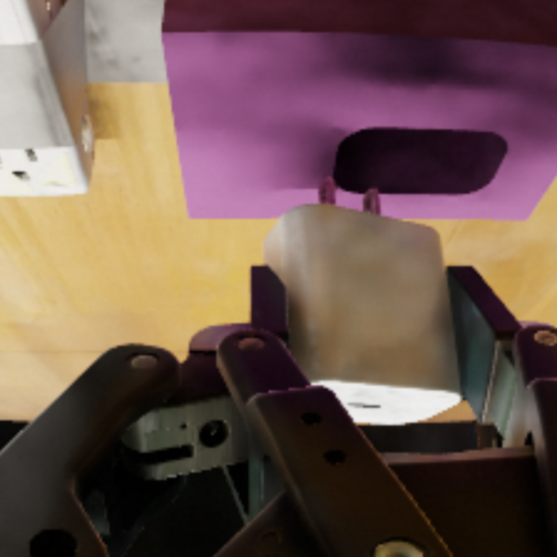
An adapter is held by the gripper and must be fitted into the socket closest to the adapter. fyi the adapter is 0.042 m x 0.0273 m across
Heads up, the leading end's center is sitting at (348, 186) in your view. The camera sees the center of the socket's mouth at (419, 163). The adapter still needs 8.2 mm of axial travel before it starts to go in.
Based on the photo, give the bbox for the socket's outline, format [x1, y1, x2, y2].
[333, 127, 508, 195]

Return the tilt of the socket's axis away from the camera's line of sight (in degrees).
57

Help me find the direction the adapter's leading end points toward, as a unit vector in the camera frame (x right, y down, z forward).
[-0.01, -0.89, 0.45]

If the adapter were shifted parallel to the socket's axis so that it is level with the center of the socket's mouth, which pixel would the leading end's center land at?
(345, 159)

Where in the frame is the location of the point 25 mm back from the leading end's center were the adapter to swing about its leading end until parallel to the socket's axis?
(355, 274)

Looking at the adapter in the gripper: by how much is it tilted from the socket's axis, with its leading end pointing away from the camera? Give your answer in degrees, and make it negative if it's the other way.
+1

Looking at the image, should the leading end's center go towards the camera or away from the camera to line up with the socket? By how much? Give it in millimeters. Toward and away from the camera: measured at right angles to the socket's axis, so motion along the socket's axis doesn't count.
6 mm away

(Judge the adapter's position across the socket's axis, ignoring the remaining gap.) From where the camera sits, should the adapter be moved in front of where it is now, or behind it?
behind

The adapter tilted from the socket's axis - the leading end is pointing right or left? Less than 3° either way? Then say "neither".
neither

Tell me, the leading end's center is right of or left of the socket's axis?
left

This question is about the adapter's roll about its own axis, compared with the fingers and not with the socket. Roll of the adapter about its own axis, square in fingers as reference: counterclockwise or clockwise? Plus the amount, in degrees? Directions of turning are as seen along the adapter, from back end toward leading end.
19° clockwise

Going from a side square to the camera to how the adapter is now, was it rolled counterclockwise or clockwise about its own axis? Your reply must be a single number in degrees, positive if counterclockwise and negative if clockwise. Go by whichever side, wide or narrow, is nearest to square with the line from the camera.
-30

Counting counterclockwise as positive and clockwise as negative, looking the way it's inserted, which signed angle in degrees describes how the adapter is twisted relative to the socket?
-20°

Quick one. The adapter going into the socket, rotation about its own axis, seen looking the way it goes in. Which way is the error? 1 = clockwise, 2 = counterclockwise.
1
